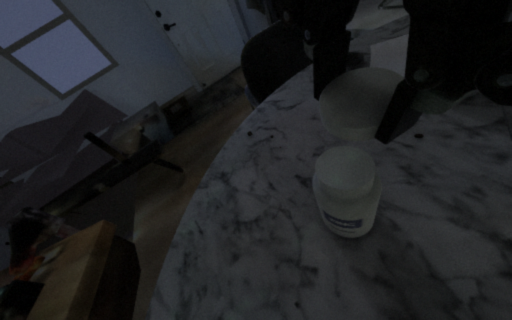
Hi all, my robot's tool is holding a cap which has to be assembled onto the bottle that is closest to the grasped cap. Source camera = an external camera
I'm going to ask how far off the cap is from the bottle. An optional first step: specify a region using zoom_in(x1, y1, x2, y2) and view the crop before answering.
zoom_in(270, 40, 450, 220)
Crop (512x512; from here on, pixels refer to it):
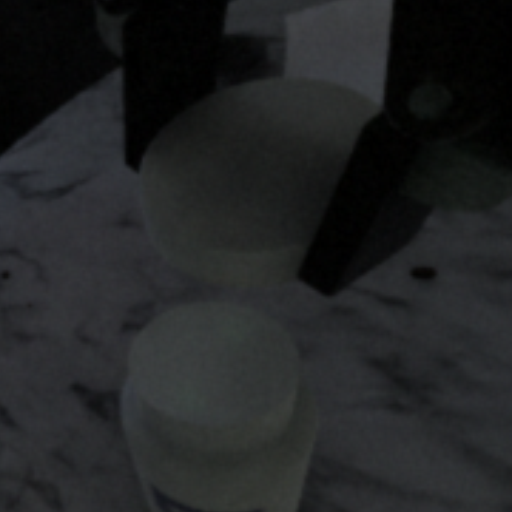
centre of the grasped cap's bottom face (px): (252, 200)
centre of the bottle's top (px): (208, 357)
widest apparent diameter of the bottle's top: 172 px
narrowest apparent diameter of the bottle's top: 125 px
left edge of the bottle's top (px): (128, 357)
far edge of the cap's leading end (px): (249, 123)
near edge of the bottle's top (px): (207, 425)
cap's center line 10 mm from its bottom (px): (254, 169)
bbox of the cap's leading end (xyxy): [144, 121, 382, 288]
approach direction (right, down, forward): [0.38, 0.61, 0.70]
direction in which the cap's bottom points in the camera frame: [0.42, 0.42, 0.81]
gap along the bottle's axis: 34 mm
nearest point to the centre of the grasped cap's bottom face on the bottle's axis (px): (202, 266)
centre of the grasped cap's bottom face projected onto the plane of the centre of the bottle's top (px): (249, 298)
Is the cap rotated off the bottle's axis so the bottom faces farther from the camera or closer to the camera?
farther
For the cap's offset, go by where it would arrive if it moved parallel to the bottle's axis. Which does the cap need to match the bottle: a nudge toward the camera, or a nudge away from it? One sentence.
It needs a nudge toward the camera.
